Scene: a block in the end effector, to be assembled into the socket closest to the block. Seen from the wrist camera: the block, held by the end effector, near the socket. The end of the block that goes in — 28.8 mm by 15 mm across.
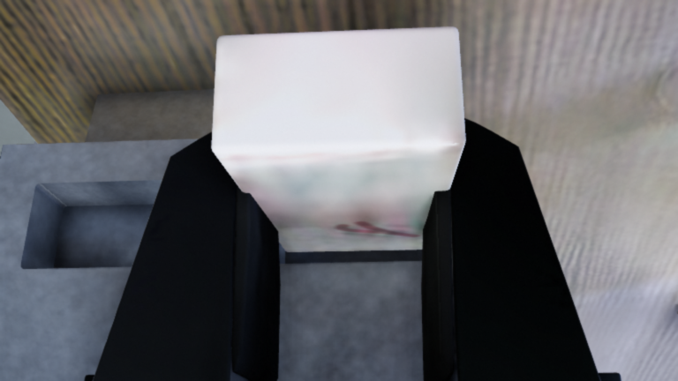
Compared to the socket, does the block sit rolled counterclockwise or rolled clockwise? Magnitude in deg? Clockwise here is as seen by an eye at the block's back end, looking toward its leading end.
clockwise, 0.2 degrees
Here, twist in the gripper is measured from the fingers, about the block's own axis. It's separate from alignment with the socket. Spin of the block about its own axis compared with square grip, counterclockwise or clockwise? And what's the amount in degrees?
counterclockwise, 0.7 degrees
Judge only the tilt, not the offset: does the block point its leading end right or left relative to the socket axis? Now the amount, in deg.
right, 0.8 degrees
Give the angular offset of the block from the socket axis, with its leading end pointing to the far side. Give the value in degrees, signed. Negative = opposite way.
6.1
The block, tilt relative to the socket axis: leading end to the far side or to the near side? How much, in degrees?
far side, 6.1 degrees
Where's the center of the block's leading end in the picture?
(356, 214)
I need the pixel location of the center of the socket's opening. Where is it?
(357, 217)
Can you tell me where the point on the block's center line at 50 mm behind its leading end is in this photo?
(342, 118)
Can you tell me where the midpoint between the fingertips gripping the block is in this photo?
(350, 158)
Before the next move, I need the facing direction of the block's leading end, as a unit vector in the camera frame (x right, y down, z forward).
[0.06, 0.28, 0.96]
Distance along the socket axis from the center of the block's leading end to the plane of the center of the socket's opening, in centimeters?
0.13 cm
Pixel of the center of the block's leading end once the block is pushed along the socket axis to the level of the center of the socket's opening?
(357, 217)
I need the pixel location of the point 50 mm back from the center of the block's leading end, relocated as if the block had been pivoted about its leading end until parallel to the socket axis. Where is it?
(344, 80)
